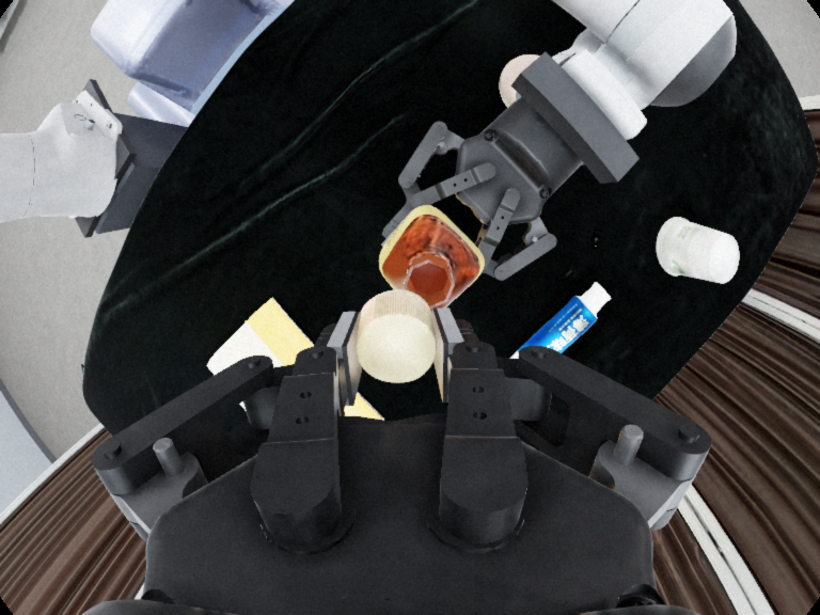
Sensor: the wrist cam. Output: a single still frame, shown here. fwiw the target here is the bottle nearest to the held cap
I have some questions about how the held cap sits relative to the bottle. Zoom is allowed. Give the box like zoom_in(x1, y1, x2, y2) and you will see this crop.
zoom_in(290, 210, 470, 390)
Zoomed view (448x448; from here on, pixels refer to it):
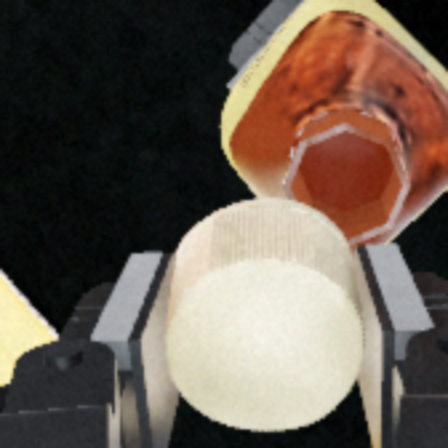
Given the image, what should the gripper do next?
Tilt the held cap's back end 5.7° to the left and 4.1° toward the viewer, pivoting on its leading end. Shift the held cap 11.9 mm to the right and 13.0 mm toward the viewer. Then slide it straight on.
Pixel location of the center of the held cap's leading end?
(264, 278)
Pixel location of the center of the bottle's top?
(346, 185)
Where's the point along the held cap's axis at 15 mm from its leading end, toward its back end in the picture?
(263, 318)
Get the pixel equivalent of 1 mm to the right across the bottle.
5.2
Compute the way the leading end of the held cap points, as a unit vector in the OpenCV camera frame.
[-0.03, -0.38, 0.93]
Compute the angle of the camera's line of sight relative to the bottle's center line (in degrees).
13.5
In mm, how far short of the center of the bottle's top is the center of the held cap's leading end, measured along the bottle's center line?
Unclear when looking along the axis: roughly 16 to 34 mm. A look from the side would settle it.
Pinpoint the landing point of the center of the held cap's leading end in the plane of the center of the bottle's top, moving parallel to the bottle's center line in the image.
(275, 239)
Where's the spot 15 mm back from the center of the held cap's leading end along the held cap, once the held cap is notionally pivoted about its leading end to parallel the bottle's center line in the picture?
(255, 310)
